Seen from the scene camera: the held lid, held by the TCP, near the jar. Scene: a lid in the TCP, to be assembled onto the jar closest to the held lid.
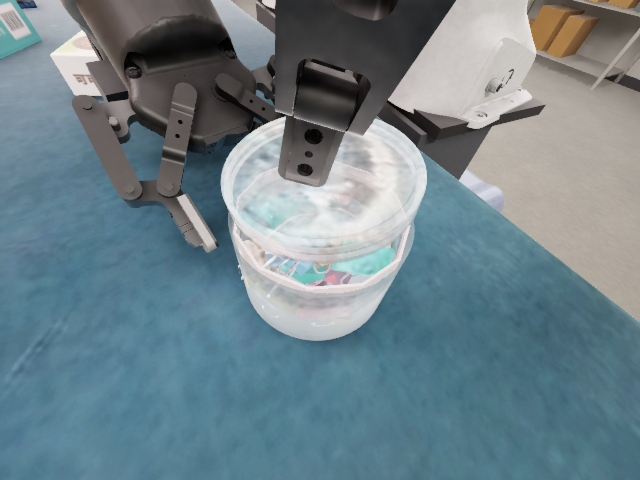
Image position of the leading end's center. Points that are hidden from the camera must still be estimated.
x=323, y=182
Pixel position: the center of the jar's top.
x=322, y=211
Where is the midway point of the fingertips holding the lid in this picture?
x=308, y=148
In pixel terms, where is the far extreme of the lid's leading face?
x=329, y=128
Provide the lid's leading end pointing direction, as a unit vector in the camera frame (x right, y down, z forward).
[0.04, 0.58, 0.81]
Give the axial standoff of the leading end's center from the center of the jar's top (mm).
8.9 mm
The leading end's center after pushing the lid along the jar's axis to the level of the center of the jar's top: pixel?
x=321, y=194
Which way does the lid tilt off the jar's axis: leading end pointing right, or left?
Right
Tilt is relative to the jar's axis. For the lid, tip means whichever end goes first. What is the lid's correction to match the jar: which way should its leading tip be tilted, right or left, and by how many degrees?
Left, 6 degrees
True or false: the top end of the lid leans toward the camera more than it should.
True
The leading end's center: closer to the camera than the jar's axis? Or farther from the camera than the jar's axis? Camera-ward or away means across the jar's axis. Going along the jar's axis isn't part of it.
Farther
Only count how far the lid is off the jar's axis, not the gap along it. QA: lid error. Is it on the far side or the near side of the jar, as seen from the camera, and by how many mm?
Far side, 13.3 mm
